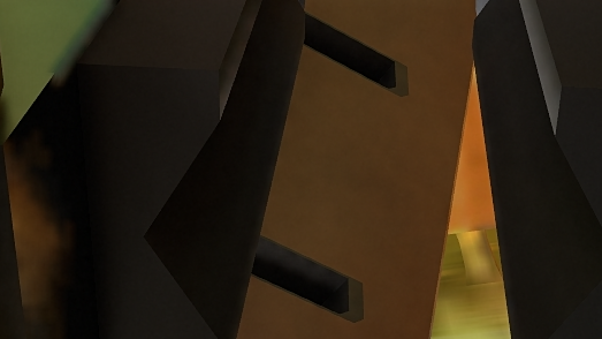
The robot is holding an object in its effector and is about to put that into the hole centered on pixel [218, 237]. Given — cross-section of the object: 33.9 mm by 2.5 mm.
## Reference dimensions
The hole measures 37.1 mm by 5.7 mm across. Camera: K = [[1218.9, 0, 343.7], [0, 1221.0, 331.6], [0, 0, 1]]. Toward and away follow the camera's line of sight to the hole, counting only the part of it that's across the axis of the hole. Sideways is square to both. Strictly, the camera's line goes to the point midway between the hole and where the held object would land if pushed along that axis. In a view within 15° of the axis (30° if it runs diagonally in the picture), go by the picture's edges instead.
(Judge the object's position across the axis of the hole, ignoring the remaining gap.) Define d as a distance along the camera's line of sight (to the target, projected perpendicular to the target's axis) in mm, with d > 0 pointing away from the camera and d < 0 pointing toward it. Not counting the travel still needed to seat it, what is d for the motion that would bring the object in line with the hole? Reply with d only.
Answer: -17.5
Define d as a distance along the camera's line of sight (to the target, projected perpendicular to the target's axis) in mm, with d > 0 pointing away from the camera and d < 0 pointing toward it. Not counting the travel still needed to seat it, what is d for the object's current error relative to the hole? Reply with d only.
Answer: 17.5
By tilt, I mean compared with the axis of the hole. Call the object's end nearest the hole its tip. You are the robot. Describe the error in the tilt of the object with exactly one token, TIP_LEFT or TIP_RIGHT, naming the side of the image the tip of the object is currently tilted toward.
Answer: TIP_RIGHT
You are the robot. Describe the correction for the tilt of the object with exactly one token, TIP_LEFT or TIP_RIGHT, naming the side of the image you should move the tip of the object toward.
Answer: TIP_LEFT
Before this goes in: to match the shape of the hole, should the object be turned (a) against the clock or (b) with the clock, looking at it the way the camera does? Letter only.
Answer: b
